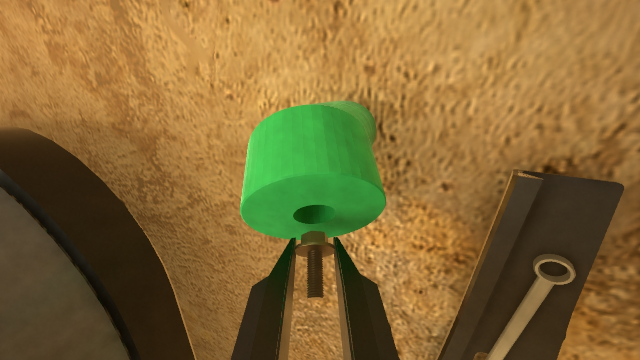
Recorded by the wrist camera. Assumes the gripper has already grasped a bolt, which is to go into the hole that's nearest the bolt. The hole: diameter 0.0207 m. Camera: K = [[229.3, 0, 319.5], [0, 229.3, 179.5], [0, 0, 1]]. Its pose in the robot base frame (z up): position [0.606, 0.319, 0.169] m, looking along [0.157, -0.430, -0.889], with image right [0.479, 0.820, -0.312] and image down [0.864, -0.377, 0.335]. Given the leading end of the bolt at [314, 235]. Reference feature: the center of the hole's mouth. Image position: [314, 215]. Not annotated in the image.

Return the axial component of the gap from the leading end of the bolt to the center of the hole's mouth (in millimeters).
7.8 mm
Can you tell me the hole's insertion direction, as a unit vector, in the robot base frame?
[-0.66, 0.00, -0.75]
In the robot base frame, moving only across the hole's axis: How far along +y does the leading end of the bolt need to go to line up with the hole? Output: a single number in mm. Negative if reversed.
+4.0
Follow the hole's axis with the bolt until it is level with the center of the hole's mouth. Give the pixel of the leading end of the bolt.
[313, 220]
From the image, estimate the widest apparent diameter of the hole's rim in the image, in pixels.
43 px
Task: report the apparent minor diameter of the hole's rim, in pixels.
19 px
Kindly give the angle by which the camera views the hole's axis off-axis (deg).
64°
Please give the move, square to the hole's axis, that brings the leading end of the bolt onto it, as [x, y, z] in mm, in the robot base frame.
[-3.5, 4.0, 3.1]
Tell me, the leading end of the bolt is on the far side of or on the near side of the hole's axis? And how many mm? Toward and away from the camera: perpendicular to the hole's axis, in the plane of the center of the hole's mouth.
Far side, 6.1 mm
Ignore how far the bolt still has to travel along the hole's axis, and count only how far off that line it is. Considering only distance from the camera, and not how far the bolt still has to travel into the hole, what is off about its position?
It is too far from the camera
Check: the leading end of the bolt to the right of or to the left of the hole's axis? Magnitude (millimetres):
Left, 0.7 mm
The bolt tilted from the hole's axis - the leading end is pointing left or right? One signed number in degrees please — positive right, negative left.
+3
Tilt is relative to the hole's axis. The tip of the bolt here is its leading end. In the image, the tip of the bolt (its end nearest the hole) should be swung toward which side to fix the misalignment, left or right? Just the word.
left
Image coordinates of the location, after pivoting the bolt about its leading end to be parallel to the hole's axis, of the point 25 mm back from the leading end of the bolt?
[318, 291]
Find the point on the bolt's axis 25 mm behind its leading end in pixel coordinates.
[315, 291]
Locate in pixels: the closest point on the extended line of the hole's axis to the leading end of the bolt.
[315, 230]
